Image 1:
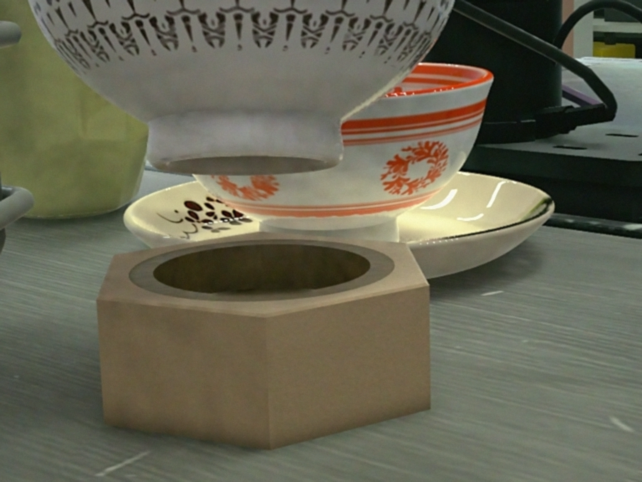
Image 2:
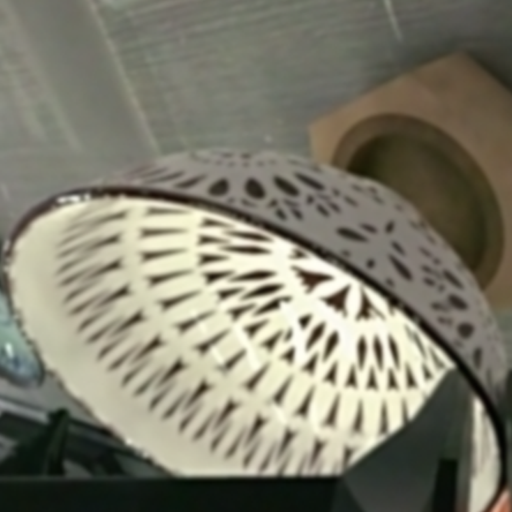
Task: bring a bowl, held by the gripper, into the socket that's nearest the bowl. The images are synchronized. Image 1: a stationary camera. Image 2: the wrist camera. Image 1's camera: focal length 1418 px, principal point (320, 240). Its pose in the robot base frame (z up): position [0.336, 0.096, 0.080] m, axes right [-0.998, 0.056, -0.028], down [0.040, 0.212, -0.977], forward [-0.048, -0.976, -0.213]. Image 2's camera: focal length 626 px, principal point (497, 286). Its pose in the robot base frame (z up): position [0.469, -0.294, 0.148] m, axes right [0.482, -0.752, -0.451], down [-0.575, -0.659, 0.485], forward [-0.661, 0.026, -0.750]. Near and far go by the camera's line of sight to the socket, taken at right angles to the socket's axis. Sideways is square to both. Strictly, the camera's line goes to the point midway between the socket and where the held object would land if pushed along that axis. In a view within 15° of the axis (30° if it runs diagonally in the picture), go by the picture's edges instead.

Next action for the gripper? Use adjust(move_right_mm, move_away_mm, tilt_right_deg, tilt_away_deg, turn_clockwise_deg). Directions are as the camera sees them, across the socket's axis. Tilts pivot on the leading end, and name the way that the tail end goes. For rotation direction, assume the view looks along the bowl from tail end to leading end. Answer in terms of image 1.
adjust(3.2, 0.8, -2, -15, 0)
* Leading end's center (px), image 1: (245, 166)
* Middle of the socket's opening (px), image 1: (262, 267)
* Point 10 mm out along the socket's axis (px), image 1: (260, 228)
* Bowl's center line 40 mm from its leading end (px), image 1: (243, 6)
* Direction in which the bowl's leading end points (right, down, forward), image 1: [0.01, 1.00, -0.06]
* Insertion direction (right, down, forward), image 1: [0.03, 0.98, 0.21]
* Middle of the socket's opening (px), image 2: (412, 216)
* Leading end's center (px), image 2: (364, 243)
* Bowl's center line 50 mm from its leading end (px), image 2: (278, 374)
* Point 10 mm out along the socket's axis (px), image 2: (394, 229)
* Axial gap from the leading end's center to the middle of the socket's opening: 26.1 mm
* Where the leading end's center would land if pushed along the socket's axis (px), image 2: (413, 208)
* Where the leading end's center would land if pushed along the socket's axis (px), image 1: (249, 268)
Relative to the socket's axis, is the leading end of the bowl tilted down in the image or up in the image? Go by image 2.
Up
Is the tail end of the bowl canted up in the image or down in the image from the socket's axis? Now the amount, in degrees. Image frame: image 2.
Down, 15°
